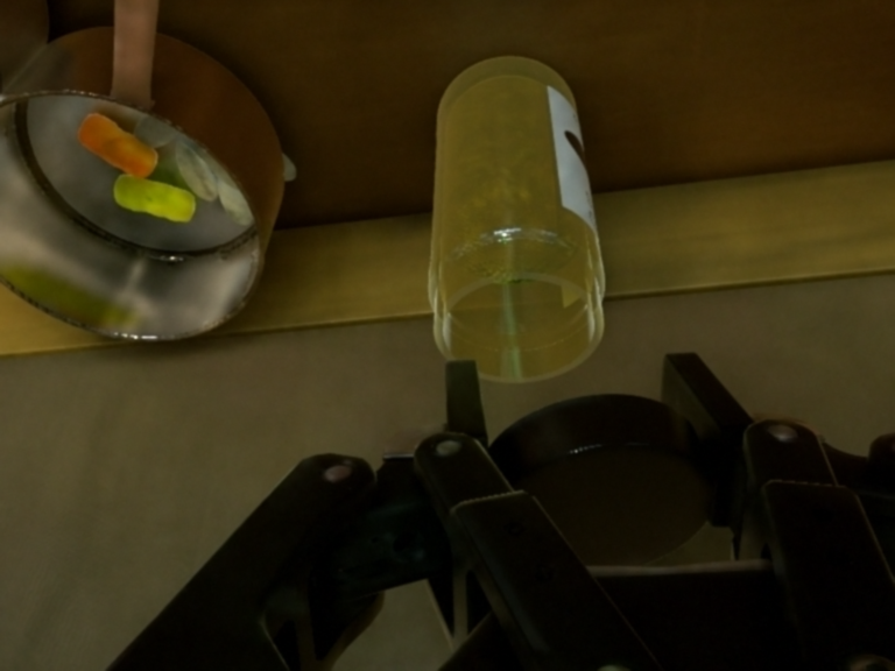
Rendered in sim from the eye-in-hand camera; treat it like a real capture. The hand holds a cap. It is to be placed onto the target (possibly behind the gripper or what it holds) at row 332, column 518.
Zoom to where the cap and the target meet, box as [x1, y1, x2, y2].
[350, 120, 790, 560]
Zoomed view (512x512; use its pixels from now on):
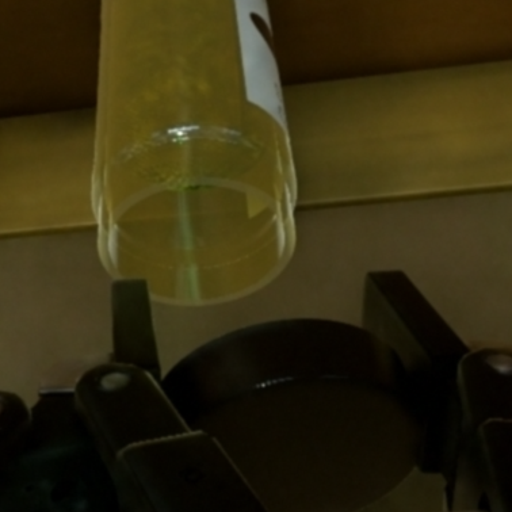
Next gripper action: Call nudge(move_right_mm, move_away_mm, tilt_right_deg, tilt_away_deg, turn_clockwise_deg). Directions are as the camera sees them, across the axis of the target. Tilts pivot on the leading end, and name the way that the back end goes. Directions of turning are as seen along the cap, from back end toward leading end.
nudge(-12.2, -4.4, -6, 6, 0)
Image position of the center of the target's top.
x=196, y=246
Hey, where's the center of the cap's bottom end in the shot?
x=276, y=403
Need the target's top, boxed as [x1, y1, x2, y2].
[98, 176, 295, 306]
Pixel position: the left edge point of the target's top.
x=98, y=255
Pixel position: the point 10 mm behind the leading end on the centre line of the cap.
x=289, y=453
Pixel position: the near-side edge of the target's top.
x=186, y=176
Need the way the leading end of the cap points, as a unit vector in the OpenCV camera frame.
[-0.06, -0.68, 0.73]
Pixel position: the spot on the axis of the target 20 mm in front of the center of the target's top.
x=200, y=330
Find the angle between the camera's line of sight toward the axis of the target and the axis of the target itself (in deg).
49
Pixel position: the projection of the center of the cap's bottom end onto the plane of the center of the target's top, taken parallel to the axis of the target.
x=259, y=256
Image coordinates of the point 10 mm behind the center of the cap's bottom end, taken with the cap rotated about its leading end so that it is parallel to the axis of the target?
x=283, y=457
